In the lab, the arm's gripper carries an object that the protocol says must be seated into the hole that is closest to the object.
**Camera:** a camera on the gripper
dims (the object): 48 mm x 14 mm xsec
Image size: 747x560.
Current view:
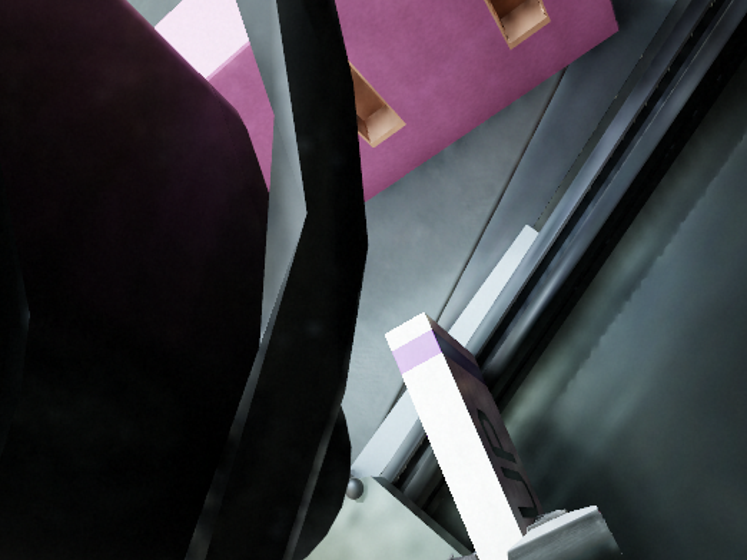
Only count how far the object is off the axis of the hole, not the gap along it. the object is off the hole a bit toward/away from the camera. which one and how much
away, 7 mm

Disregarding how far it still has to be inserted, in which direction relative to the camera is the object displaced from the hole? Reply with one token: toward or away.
away

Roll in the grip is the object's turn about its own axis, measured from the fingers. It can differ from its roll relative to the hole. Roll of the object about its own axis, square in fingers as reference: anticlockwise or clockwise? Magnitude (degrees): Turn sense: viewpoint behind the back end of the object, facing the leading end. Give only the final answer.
0.1° anticlockwise

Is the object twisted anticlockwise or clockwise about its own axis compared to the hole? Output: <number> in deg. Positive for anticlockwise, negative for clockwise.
-7.5

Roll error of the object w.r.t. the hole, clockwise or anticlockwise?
clockwise

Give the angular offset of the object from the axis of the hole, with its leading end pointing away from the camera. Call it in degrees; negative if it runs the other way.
-0.9

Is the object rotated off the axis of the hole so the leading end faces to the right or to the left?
left
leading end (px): (433, 345)
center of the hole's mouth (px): (347, 93)
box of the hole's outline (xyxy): [282, 29, 401, 143]
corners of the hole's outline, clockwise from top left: (282, 58), (317, 29), (401, 121), (371, 143)
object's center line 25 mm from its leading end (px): (462, 411)
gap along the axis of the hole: 98 mm
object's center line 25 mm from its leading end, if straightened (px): (456, 412)
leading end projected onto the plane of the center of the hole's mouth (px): (353, 109)
